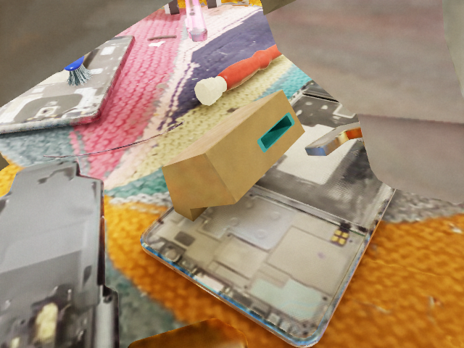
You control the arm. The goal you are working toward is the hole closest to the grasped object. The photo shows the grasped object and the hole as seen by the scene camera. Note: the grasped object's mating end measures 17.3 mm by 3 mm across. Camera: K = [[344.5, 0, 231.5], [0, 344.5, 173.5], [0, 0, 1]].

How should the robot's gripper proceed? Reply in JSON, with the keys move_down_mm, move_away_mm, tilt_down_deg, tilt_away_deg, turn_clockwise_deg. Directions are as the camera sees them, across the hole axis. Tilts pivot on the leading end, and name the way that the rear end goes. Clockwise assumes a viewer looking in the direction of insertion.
{"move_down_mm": -7.6, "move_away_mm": 5.1, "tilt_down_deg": -3, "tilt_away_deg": 12, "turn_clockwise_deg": -6}
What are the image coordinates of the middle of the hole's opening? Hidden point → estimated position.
(276, 131)
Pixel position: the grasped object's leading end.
(320, 141)
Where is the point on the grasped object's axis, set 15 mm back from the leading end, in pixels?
(356, 135)
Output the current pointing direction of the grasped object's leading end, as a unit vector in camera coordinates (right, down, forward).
[-0.46, 0.03, 0.89]
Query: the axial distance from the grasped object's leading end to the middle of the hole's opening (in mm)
21 mm
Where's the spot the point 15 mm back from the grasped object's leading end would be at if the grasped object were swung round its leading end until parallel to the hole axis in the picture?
(362, 130)
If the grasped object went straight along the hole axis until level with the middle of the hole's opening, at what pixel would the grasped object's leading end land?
(273, 153)
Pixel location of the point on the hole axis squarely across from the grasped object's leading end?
(322, 116)
